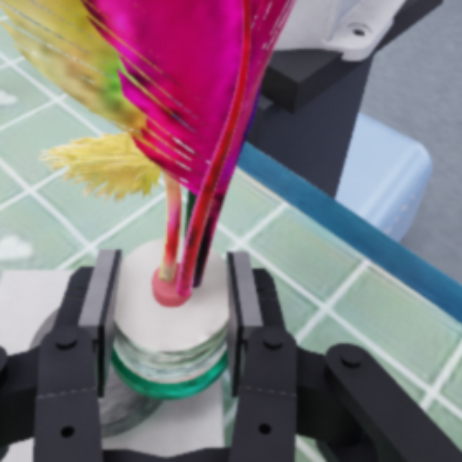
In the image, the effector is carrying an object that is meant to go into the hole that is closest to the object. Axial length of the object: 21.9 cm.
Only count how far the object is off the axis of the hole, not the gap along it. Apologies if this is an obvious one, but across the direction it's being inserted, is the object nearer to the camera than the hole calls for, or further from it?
nearer

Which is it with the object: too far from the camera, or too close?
Too close to the camera, 4 mm.

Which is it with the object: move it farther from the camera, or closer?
Move it farther from the camera, 4 mm.

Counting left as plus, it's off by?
-23 mm

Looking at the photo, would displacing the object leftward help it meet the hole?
Yes

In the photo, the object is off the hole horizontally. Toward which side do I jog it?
The left side
